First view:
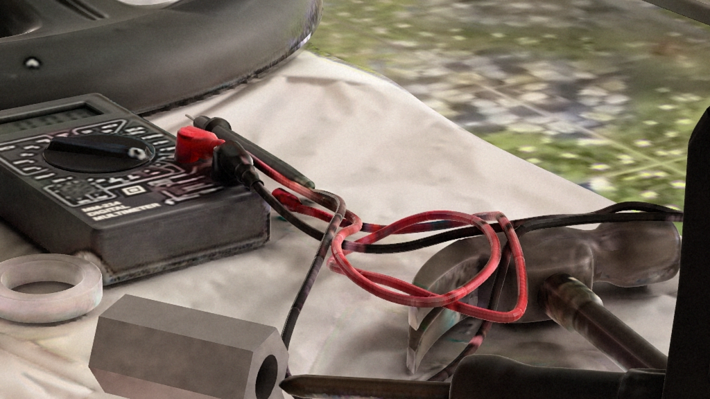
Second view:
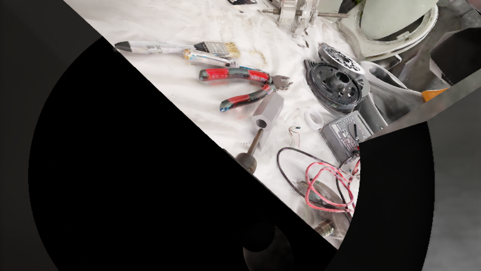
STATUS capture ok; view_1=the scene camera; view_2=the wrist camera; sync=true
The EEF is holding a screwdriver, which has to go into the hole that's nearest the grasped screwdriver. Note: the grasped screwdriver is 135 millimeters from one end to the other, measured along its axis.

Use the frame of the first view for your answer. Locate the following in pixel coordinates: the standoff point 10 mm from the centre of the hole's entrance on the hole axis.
(302, 386)
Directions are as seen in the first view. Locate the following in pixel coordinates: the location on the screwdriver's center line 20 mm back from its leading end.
(349, 389)
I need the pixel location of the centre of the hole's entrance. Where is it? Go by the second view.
(261, 123)
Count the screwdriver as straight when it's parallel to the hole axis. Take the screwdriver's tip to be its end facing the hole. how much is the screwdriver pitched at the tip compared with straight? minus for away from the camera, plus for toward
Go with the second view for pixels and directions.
-9°
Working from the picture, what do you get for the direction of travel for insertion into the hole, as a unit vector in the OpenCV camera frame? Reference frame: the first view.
[-0.91, -0.17, 0.38]
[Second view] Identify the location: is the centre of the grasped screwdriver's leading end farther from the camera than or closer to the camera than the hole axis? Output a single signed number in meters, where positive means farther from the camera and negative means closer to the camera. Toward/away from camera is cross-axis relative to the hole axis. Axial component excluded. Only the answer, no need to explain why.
0.0043
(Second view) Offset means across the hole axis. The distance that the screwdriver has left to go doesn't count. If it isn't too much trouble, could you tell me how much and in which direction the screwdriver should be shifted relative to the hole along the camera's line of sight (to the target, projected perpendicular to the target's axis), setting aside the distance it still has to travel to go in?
4.3 mm toward the camera
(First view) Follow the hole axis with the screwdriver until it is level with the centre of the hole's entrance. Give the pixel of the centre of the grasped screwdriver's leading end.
(274, 383)
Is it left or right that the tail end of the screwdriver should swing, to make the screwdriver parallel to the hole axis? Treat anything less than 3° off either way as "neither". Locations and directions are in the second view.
neither
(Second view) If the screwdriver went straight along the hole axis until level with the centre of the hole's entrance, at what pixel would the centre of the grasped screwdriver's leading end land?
(262, 127)
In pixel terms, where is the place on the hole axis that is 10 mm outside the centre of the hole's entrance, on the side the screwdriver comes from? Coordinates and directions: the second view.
(257, 129)
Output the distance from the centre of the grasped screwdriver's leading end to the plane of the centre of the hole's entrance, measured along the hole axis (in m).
0.0016
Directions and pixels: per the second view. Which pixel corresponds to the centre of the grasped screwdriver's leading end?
(262, 128)
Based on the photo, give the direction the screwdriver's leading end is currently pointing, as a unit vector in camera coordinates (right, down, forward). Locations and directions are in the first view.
[-0.89, -0.02, 0.45]
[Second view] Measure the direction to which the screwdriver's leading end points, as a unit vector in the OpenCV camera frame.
[0.38, -0.58, 0.73]
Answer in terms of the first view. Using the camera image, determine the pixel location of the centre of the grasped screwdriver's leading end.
(280, 384)
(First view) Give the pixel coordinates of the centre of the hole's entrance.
(266, 378)
